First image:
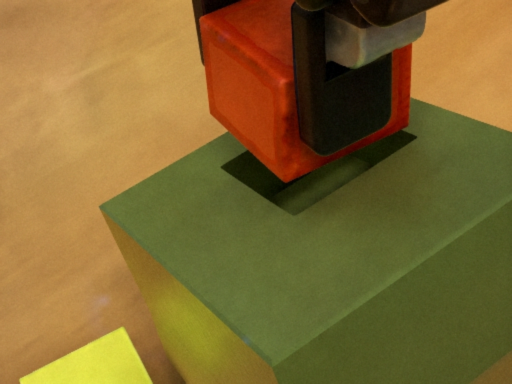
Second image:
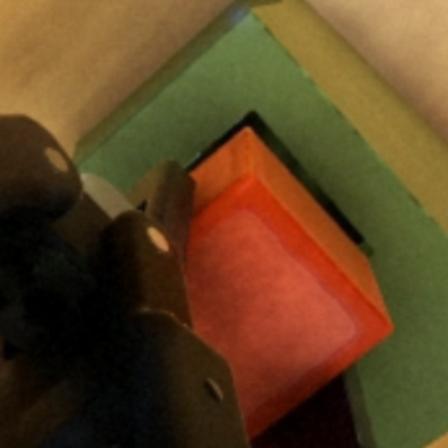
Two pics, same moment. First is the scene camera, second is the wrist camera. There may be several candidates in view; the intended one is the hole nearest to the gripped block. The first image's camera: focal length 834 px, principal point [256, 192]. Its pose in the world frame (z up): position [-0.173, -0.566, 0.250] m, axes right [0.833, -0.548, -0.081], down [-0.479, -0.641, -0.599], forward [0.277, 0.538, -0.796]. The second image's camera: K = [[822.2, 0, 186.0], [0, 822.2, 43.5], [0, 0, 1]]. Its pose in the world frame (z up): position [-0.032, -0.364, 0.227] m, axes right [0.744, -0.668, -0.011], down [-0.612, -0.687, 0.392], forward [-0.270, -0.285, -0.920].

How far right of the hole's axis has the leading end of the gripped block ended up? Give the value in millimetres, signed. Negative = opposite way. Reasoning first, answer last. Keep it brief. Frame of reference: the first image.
Leading end at [305, 121], hole at [313, 153]
Gap along the axis ≈ 9.7 mm
Pushed straight in, it lands at [315, 152]
Its miss has a component of 2.0 px right
Scale that way ≈ 3.84 px/mm
Offset = 2.0 / 3.84 = 0.5 mm
Answer: 0.5
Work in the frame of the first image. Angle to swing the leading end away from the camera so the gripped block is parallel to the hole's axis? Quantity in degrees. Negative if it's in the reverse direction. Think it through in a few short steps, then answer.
Leading end at [305, 121]
10 mm back along its center line: [304, 87]
If it were straight, that would be at [295, 86]
The difference has a component of 2.4 px towards the camera
At about 1.69 px/mm, that's 2.4 / 1.69 = 1.4 mm
Its back end leans asin(1.4 / 10) = 8° that way, so its leading end points away from the camera
Answer: -8
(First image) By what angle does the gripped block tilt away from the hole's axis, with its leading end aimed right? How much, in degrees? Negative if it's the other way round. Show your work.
Leading end at [305, 121]
10 mm back along its center line: [304, 87]
If it were straight, that would be at [295, 86]
The difference has a component of 8.7 px right
At about 4.04 px/mm, that's 8.7 / 4.04 = 2.2 mm
Its back end leans asin(2.2 / 10) = 13° that way, so its leading end points left
Answer: -13
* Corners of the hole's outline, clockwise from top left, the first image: [216, 168], [329, 101], [419, 137], [294, 216]
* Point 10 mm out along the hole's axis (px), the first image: [303, 120]
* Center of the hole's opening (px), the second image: [244, 235]
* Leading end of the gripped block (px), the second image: [236, 250]
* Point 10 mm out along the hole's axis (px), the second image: [233, 250]
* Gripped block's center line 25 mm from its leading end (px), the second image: [240, 309]
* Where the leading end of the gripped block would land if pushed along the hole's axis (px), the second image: [246, 235]
